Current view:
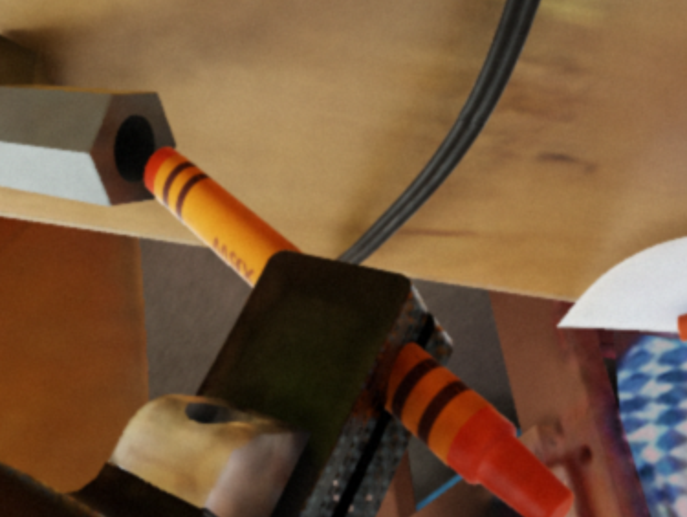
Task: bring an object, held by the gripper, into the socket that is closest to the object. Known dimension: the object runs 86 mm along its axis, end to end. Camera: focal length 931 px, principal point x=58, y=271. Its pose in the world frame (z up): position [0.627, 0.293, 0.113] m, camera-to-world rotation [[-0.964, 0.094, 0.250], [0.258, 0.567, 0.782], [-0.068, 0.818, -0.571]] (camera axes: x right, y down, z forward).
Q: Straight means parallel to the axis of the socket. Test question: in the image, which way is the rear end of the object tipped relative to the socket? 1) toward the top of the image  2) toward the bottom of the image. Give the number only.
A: 2
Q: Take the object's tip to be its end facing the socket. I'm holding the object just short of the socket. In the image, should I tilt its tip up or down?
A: Down
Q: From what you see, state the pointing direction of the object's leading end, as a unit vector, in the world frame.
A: [0.53, 0.20, -0.82]
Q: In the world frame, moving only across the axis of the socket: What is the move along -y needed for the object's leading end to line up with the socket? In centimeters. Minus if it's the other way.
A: 0.41
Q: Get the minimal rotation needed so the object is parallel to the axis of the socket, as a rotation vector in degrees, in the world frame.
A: [8, -22, 0]
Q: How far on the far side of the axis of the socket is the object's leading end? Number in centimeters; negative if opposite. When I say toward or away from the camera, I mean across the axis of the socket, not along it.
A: 0.34
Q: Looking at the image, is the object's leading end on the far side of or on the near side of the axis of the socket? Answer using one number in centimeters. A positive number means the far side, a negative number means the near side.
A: 0.34
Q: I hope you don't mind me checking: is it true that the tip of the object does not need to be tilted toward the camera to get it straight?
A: No
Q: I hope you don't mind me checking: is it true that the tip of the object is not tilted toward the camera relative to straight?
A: Yes
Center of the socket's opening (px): x=134, y=149
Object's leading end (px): x=159, y=168
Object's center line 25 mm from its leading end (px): x=238, y=236
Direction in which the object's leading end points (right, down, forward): [-0.41, -0.51, 0.76]
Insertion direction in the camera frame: [-0.66, -0.18, 0.73]
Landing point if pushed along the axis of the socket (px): x=145, y=166
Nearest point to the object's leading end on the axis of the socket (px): x=148, y=150
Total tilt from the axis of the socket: 24°
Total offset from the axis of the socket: 0.43 cm
